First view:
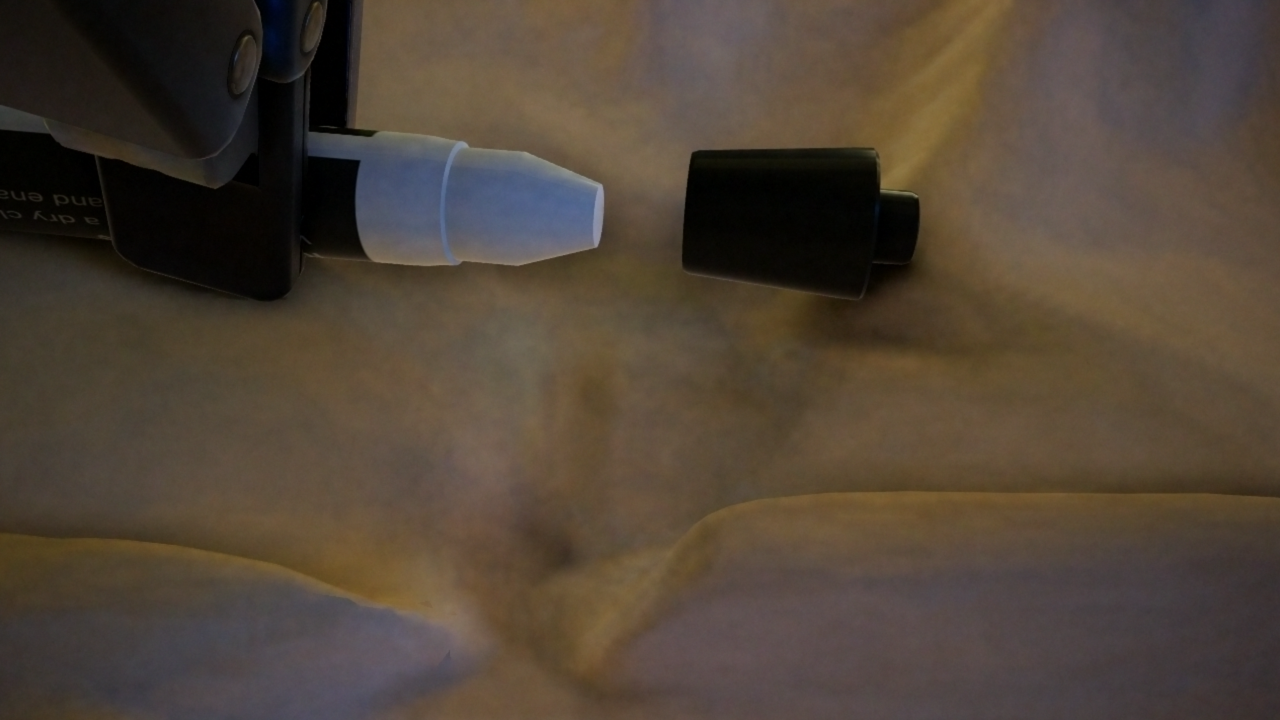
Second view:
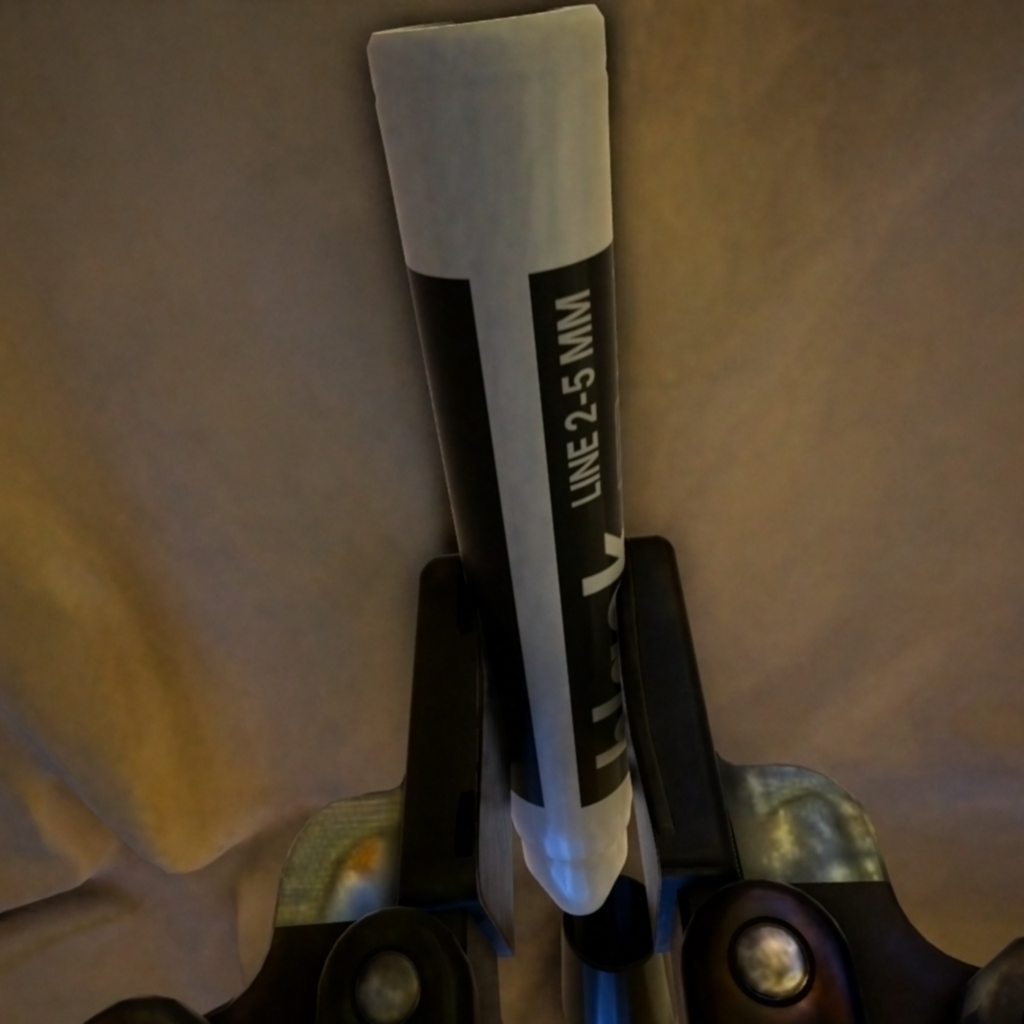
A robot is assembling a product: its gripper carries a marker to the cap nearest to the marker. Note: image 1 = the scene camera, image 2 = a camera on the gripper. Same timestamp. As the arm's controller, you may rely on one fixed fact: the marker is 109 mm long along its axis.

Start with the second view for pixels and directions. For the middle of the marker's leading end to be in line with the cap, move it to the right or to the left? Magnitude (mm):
4.5 mm right
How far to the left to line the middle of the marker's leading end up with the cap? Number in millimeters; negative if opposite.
-4.5
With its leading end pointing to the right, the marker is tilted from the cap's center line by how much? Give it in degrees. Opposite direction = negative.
0
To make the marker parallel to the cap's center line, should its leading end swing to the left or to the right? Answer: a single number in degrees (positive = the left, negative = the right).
0
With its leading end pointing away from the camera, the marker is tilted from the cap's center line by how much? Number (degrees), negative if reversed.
1
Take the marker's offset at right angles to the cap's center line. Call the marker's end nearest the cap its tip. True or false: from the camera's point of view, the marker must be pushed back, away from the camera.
True
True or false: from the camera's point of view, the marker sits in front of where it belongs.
True
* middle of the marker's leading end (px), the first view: [598, 215]
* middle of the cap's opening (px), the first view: [688, 212]
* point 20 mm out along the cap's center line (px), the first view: [537, 201]
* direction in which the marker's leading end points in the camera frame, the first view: [0.99, 0.10, -0.10]
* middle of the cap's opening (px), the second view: [612, 918]
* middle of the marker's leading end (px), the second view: [579, 889]
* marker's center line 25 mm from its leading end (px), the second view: [567, 773]
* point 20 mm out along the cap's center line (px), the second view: [605, 835]
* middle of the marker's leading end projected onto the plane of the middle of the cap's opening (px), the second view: [585, 932]
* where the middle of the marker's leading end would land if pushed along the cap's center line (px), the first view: [685, 222]
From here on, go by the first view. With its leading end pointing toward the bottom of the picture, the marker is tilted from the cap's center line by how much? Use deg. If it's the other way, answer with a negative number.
1
